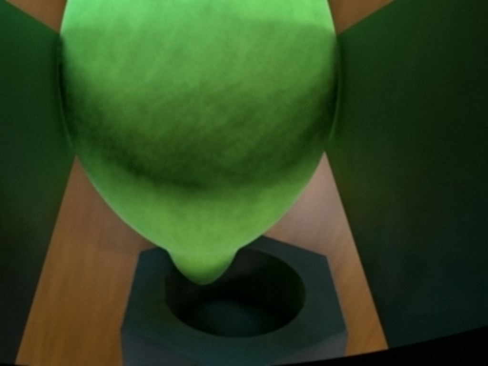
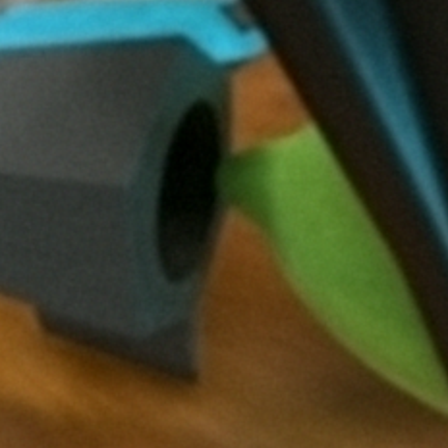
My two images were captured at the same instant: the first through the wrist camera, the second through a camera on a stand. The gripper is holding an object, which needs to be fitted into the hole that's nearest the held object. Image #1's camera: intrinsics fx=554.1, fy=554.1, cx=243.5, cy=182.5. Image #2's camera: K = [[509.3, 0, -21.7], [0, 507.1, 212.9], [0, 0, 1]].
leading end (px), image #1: (203, 282)
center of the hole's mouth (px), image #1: (234, 287)
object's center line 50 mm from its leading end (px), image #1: (199, 17)
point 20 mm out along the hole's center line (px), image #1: (239, 199)
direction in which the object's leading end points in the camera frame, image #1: [-0.01, 0.95, 0.32]
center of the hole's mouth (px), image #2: (192, 193)
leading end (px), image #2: (216, 172)
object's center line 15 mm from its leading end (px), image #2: (328, 195)
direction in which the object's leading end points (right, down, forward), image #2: [-0.81, -0.26, 0.53]
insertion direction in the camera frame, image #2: [-0.76, -0.14, 0.63]
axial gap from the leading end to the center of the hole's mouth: 1.5 mm
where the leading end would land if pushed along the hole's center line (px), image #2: (206, 171)
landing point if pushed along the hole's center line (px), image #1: (203, 288)
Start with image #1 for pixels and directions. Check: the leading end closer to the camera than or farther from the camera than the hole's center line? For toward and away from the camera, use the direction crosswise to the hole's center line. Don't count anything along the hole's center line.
closer
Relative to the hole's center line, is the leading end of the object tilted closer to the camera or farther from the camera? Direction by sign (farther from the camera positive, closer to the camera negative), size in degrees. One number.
-9
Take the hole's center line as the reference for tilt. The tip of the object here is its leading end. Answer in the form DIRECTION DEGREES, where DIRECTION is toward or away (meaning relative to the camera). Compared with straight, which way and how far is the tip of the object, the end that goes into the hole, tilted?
toward 9
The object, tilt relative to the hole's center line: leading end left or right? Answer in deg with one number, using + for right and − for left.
2
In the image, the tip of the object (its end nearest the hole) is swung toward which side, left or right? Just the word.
right
